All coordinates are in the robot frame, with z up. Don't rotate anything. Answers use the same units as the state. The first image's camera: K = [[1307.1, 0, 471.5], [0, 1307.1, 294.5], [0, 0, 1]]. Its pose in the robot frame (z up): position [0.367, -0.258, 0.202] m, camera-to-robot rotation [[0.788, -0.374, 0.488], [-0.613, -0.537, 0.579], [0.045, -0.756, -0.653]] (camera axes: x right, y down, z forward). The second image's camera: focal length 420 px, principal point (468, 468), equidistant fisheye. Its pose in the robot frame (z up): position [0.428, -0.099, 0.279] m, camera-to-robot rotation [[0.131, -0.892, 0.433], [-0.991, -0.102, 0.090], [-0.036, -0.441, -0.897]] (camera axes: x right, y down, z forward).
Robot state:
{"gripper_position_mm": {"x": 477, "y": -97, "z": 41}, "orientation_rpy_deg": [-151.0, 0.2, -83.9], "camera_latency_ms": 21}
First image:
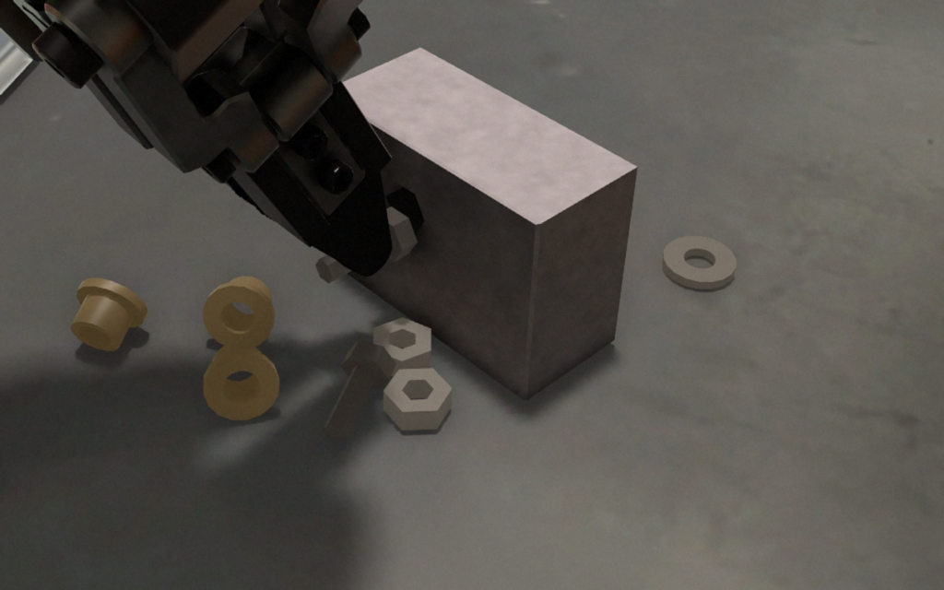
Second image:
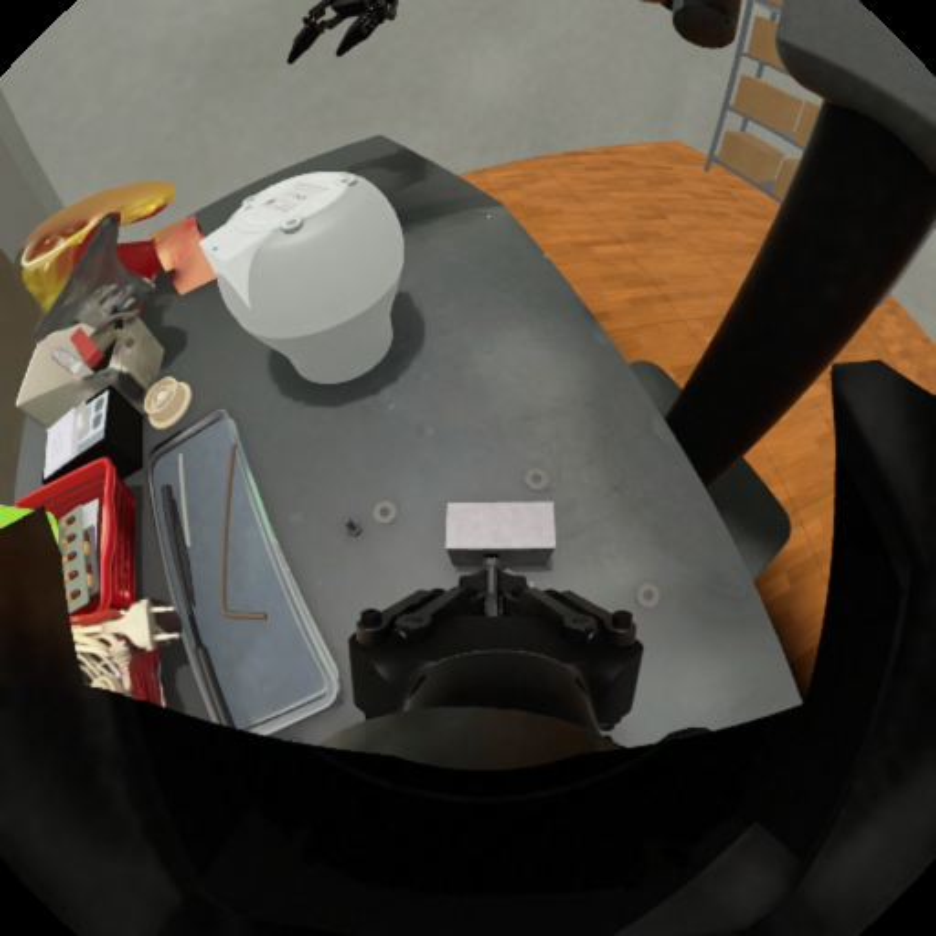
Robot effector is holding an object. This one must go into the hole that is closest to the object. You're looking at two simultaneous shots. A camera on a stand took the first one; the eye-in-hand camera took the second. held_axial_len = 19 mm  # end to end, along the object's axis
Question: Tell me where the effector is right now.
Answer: {"x": 477, "y": -97, "z": 41}

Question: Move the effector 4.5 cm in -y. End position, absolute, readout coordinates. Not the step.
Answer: {"x": 477, "y": -142, "z": 41}
